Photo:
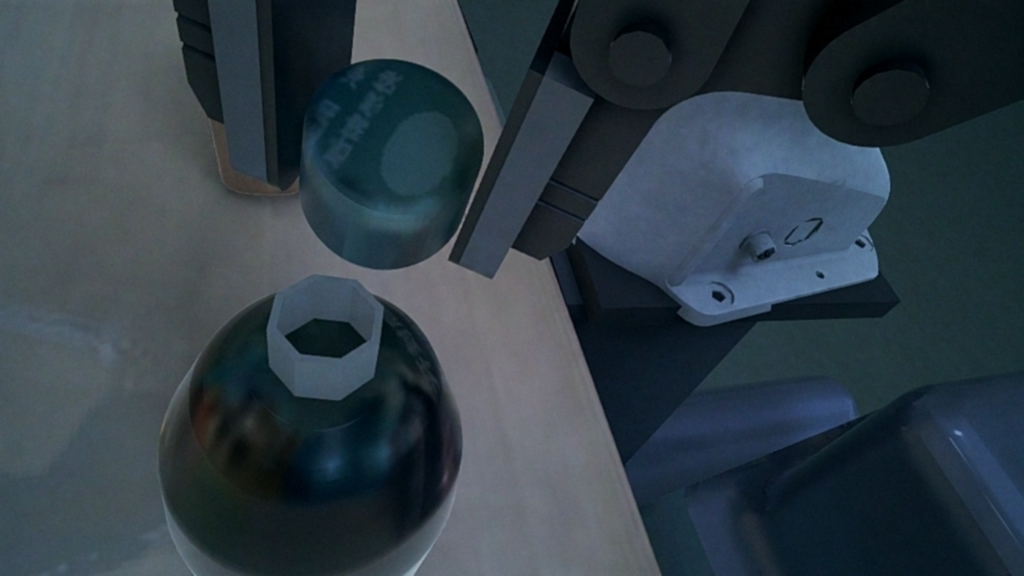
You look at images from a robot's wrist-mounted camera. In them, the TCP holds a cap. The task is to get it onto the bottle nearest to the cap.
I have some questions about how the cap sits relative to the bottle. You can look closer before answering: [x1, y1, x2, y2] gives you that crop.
[140, 0, 580, 440]
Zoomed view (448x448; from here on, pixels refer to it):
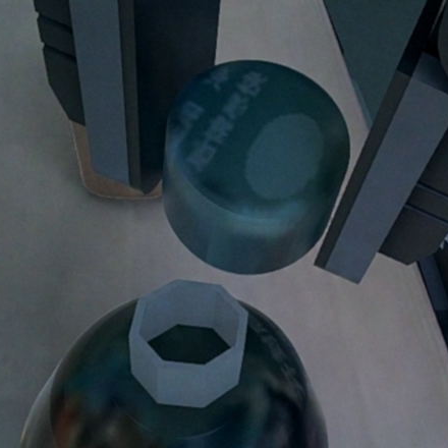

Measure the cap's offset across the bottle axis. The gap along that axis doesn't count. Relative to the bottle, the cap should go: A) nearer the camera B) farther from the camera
A

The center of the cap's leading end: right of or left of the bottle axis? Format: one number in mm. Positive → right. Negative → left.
7.0

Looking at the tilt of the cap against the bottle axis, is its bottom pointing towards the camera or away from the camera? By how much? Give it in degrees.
away, 15°

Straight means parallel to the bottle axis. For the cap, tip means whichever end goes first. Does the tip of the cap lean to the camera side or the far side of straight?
It leans to the far side, by 15°.

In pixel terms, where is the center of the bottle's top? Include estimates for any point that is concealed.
(190, 323)

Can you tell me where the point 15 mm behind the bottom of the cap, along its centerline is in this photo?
(261, 135)

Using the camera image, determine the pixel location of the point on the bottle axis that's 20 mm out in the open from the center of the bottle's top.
(194, 244)

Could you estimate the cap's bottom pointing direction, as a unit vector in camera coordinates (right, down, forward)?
[-0.27, 0.39, 0.88]

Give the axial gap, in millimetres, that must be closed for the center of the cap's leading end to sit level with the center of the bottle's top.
28.1 mm

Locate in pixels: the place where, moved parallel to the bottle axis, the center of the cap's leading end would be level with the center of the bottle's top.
(233, 315)

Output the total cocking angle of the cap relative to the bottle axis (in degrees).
15°
